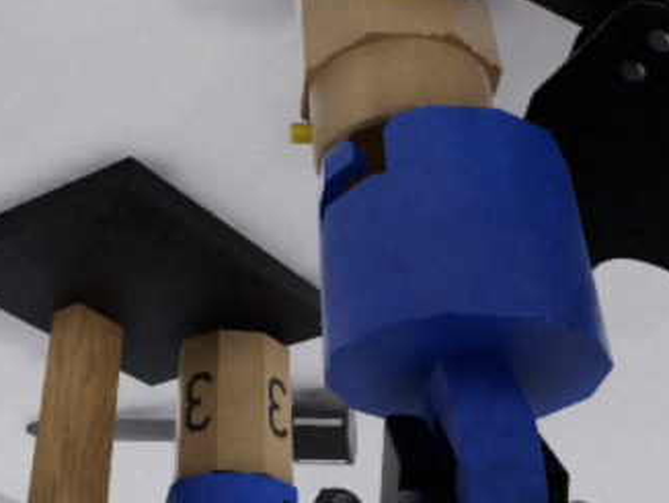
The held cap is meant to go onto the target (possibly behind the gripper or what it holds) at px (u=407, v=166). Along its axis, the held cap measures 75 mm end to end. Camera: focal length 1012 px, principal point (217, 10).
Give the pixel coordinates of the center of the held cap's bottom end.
(439, 177)
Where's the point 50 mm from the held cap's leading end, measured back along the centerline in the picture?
(472, 429)
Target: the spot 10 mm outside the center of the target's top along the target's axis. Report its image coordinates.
(412, 208)
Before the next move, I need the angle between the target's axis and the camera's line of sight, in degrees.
56.7°
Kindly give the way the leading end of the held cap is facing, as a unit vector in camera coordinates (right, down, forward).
[0.04, -0.74, 0.68]
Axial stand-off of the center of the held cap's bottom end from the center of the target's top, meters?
0.0046 m
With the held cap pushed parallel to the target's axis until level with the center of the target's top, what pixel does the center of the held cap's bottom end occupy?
(436, 158)
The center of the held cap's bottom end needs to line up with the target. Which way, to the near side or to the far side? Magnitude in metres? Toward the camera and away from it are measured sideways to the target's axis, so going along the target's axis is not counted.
far side, 0.0019 m
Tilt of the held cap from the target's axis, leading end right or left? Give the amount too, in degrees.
right, 0.9°
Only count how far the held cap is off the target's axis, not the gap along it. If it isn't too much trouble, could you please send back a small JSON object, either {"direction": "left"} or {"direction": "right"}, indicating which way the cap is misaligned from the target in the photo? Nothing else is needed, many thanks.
{"direction": "right"}
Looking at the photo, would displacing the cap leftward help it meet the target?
Yes
